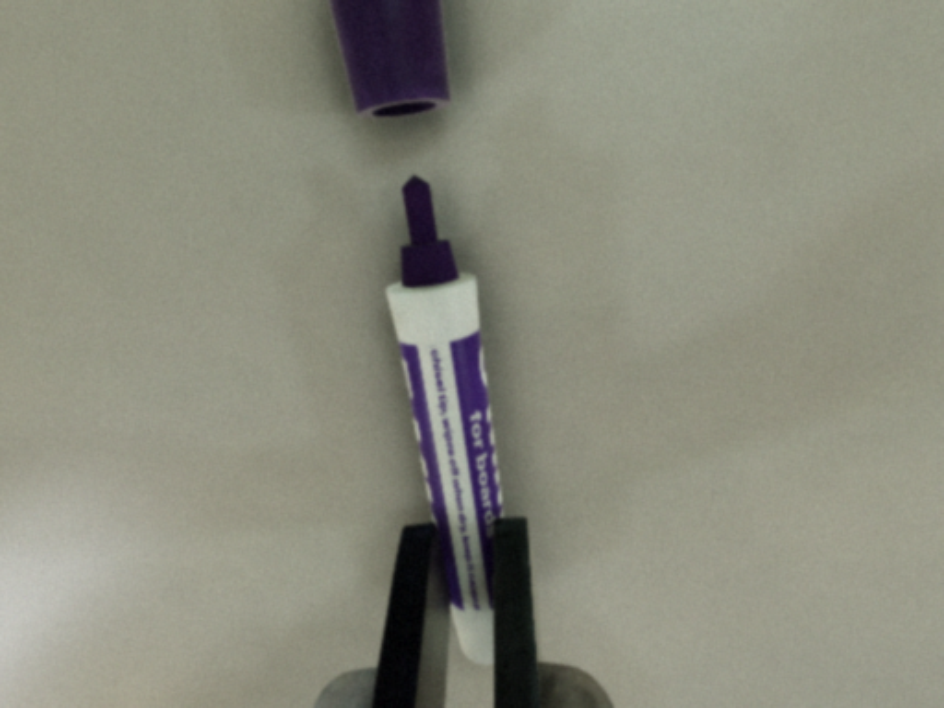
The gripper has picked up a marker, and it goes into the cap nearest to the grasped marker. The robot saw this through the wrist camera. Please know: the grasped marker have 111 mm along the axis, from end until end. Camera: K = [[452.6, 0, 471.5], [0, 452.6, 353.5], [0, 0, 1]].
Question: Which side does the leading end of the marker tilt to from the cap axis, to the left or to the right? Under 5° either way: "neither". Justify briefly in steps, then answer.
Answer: Leading end at (413, 173)
50 mm back along its center line: (454, 426)
If it were straight, that would be at (456, 423)
The difference has a component of 2.9 px to the left
At about 4.72 px/mm, that's 2.9 / 4.72 = 0.6 mm
Its rear end leans asin(0.6 / 50) = 1° that way, so its leading end points to the right
So: neither
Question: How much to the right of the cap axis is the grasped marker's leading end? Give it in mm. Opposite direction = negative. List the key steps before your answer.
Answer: Leading end at (413, 173), cap at (404, 109)
Gap along the axis ≈ 10.5 mm
Pushed straight in, it lands at (402, 107)
Its miss has a component of 1.8 px to the left
Scale that way ≈ 5.89 px/mm
Offset = 1.8 / 5.89 = 0.3 mm
So: -0.3
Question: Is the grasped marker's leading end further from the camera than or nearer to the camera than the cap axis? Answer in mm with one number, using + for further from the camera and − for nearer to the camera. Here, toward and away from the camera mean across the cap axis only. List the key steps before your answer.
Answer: Leading end at (413, 173), cap at (404, 109)
Gap along the axis ≈ 10.5 mm
Pushed straight in, it lands at (402, 107)
Its miss has a component of 2.5 px nearer to the camera
Scale that way ≈ 1.06 px/mm
Offset = 2.5 / 1.06 = 2.4 mm
So: -2.4
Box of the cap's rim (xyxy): [372, 101, 436, 116]
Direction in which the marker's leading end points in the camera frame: [-0.13, -0.94, -0.32]
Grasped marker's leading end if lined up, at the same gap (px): (415, 174)
